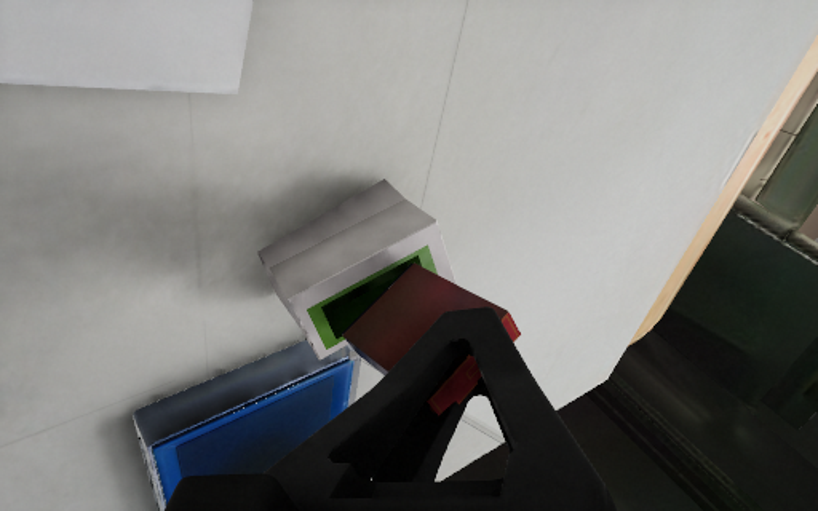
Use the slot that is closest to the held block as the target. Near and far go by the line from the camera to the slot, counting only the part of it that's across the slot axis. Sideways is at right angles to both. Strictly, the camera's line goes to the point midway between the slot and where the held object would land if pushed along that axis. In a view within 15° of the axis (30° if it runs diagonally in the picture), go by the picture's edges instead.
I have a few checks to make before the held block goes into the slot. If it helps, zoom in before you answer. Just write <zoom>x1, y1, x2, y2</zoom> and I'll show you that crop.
<zoom>270, 220, 510, 460</zoom>
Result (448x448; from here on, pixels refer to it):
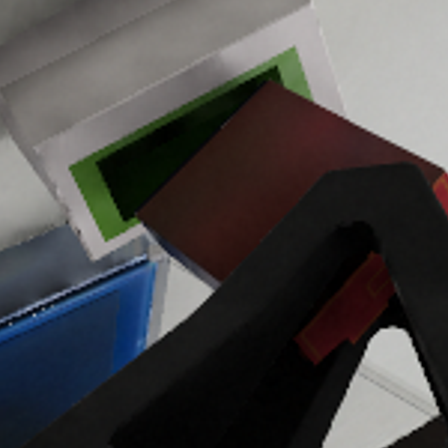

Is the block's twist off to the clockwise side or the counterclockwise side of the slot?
counterclockwise

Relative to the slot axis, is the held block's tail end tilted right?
Yes

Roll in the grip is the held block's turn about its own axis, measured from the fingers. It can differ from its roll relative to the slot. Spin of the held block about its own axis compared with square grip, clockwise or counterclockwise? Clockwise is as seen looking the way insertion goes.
Counterclockwise
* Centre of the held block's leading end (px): [213, 162]
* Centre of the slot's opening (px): [200, 143]
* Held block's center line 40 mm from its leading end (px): [372, 264]
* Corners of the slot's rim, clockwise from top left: [94, 161], [276, 64], [298, 126], [124, 223]
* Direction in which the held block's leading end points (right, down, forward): [-0.59, -0.29, 0.75]
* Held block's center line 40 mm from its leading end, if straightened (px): [328, 290]
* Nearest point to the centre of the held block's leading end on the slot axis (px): [217, 162]
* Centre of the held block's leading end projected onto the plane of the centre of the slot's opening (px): [196, 143]
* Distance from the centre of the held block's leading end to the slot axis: 0.8 mm
